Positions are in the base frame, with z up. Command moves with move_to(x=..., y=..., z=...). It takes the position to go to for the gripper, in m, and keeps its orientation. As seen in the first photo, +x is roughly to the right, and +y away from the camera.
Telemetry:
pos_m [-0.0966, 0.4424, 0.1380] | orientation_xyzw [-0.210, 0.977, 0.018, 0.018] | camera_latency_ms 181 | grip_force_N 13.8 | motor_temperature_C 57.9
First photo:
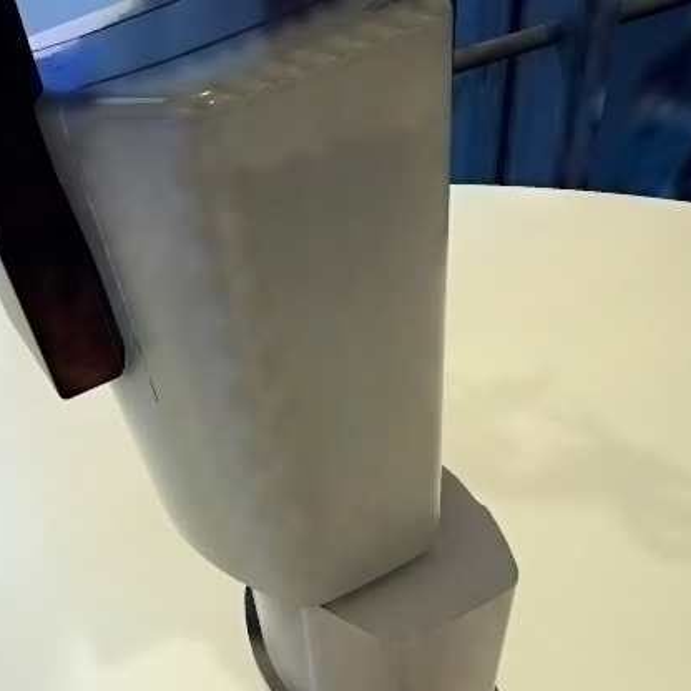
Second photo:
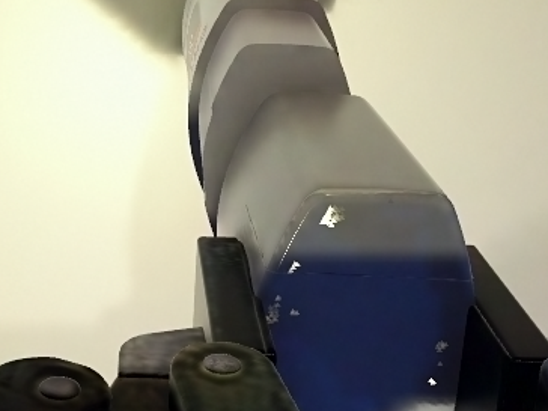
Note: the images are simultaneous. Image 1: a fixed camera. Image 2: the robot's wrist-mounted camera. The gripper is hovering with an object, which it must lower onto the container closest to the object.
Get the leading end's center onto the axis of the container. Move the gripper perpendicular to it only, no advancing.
move_to(x=-0.0880, y=0.4352, z=0.1380)
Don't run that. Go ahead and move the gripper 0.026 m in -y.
move_to(x=-0.0966, y=0.4164, z=0.1380)
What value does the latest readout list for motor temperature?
57.9 C
